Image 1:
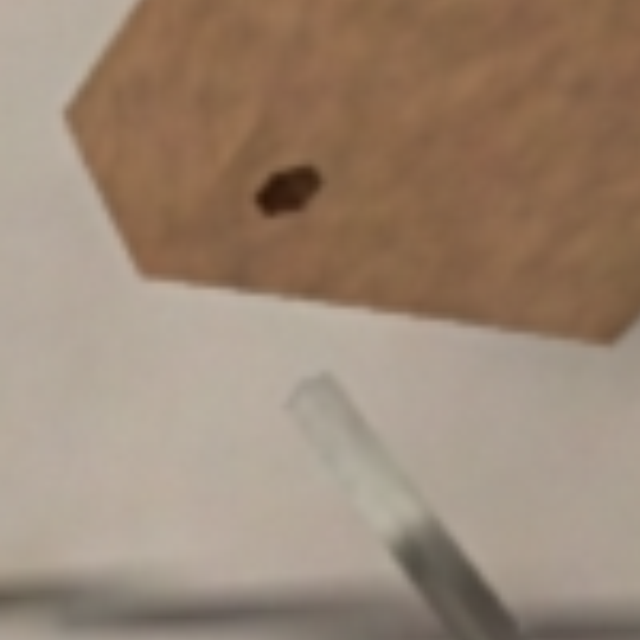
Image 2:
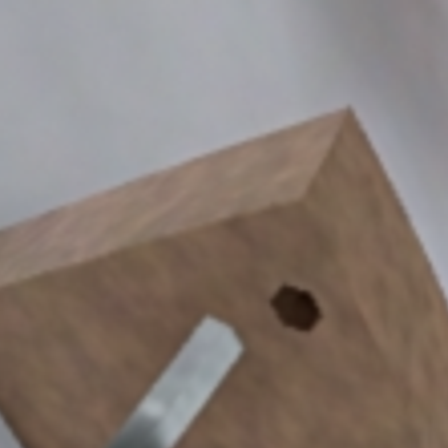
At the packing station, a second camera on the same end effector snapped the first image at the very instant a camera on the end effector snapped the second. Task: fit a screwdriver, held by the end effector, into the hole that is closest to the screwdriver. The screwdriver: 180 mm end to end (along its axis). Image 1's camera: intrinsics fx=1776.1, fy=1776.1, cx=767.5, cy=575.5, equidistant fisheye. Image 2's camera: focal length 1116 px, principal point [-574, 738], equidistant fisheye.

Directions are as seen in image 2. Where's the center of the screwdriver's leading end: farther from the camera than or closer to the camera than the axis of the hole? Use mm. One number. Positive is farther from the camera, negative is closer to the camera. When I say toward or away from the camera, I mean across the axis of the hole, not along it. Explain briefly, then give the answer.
Image 2: leading end at [220, 337], hole at [296, 308]
Image 1: leading end at [310, 393], hole at [288, 191]
Let g be the gap along the axis, d the offset away from image 2's camera, and s the offset to the right in image 2
s ≈ -6.4 mm
In image 2 it looks 8.2 mm out along the axis: 0.66 g + 0.75 d + 0.02 s = 8.2
In image 1 it looks -8.1 mm across the axis (right is positive): 0.94 d + 0.34 s = -8.1
Solving: g = 19.8 mm, d = -6.3 mm
=> -6.3
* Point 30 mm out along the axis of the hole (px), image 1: [416, 411]
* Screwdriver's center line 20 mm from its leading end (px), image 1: [419, 549]
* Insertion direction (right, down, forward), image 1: [-0.53, -0.79, 0.32]
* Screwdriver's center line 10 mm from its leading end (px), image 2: [182, 391]
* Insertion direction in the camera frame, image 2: [0.68, -0.73, 0.06]
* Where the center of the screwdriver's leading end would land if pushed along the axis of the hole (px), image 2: [272, 249]
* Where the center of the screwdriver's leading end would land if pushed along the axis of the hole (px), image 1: [232, 250]
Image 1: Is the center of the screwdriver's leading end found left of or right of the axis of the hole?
Left
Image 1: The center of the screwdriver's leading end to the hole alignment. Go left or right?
Right
